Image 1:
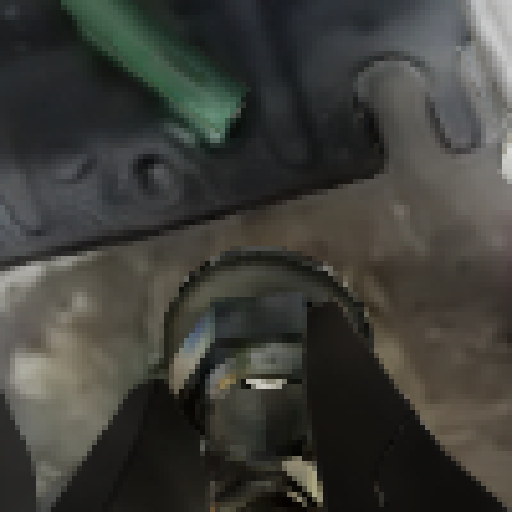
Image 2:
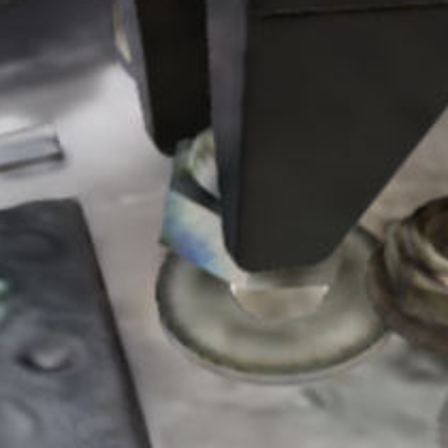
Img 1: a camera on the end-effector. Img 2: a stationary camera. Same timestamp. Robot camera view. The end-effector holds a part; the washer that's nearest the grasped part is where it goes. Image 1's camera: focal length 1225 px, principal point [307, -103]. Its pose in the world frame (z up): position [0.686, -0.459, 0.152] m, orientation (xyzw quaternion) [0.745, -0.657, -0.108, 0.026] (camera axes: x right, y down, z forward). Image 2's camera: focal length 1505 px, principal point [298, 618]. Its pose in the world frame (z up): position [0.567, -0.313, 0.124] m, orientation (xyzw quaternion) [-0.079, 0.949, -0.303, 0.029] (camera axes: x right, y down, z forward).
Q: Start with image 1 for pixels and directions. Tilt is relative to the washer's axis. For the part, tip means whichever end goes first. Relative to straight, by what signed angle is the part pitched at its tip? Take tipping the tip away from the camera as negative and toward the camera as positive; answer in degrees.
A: +11°

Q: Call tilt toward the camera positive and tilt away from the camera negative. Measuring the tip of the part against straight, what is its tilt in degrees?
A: +11°

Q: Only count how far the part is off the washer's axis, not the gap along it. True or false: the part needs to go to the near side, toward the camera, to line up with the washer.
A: False

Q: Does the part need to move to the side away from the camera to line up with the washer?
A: Yes

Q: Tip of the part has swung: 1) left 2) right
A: 1

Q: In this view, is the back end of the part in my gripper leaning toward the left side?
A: No
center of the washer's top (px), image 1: [266, 352]
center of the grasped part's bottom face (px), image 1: [260, 355]
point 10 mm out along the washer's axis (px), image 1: [254, 395]
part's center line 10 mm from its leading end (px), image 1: [266, 417]
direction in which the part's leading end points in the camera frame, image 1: [-0.10, -0.42, 0.90]
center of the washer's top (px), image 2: [279, 284]
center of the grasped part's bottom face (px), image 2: [248, 239]
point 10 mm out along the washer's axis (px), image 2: [277, 216]
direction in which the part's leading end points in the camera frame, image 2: [-0.25, 0.72, 0.65]
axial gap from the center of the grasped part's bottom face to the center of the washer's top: 6.3 mm
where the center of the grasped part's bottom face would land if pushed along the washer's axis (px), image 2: [250, 281]
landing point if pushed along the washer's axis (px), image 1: [268, 329]
